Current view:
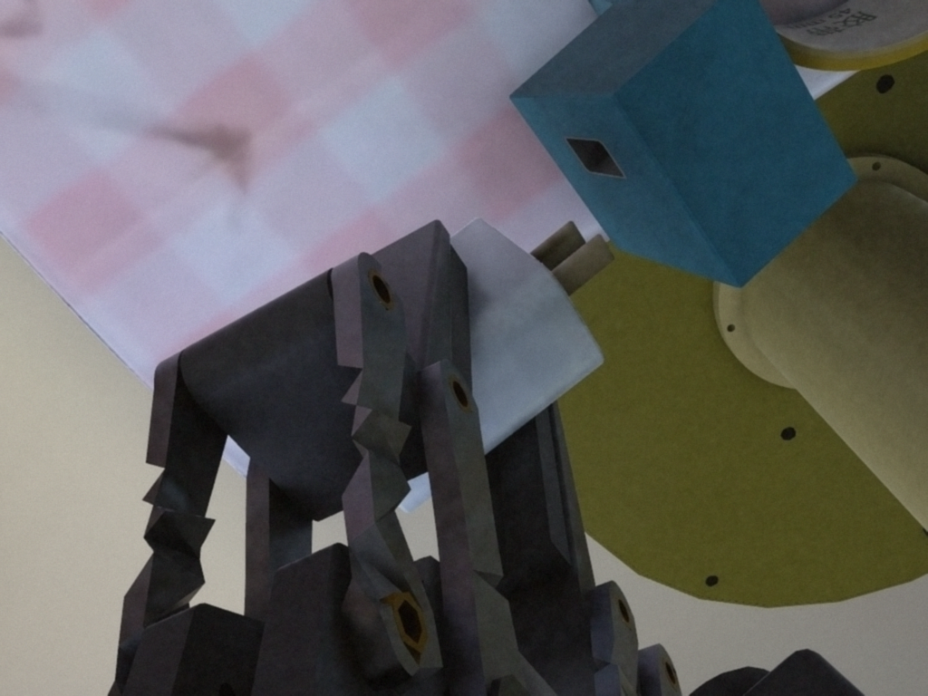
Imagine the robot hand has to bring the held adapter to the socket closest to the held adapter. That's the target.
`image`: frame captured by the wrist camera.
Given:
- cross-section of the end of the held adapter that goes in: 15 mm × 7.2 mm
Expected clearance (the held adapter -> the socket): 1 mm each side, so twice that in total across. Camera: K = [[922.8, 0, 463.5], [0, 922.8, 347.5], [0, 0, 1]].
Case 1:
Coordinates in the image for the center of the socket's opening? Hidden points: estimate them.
(594, 157)

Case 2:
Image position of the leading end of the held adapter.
(594, 238)

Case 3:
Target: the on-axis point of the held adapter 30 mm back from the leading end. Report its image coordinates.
(480, 323)

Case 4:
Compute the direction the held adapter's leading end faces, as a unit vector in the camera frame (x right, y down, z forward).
[0.80, -0.60, 0.04]

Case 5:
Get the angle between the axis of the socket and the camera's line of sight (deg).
72 deg

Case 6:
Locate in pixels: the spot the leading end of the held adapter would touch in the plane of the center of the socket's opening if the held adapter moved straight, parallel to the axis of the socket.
(633, 202)

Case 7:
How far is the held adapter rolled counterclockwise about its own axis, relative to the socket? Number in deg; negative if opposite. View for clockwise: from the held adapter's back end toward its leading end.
-5

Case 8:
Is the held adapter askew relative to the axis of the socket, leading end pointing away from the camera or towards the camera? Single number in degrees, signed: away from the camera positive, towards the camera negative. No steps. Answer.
-2

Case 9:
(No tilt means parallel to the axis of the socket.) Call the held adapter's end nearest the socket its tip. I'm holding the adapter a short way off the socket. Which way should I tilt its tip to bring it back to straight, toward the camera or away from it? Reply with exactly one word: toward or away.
away

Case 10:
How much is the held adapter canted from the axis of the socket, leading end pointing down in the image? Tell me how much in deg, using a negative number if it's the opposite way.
5

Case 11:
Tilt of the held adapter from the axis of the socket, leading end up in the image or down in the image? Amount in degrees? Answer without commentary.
Down, 5 deg

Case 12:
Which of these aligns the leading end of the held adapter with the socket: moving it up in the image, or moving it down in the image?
Up

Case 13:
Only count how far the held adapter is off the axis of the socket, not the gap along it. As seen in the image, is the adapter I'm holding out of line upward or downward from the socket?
downward

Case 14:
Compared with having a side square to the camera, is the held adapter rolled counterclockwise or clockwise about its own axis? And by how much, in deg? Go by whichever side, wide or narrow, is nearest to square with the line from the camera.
Clockwise, 27 deg
